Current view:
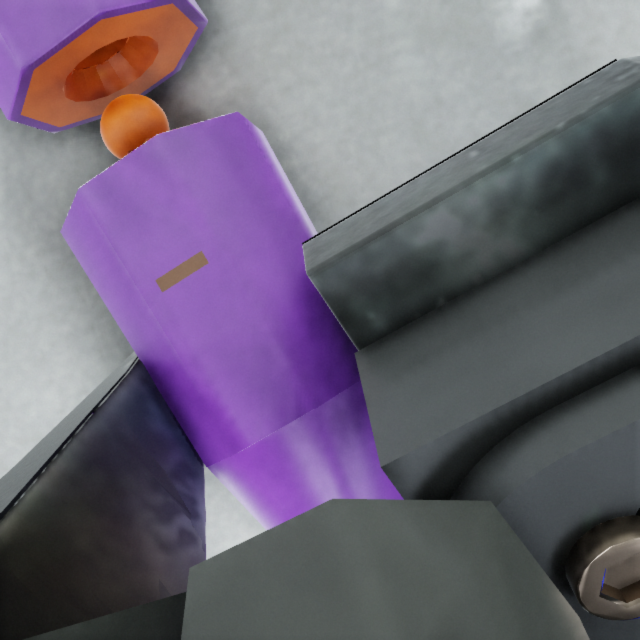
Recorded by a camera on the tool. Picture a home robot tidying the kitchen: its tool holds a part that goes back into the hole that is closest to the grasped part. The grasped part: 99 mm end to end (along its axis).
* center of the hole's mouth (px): (111, 69)
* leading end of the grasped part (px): (118, 100)
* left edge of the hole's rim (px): (66, 95)
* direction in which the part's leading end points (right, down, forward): [-0.50, -0.86, 0.05]
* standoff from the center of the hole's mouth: 4.9 mm
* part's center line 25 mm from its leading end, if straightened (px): (199, 230)
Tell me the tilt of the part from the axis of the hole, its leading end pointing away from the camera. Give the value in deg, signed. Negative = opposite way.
4.0
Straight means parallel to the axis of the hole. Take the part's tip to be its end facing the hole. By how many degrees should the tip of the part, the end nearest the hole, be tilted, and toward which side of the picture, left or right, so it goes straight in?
1.6° to the left
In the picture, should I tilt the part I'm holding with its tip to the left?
Yes
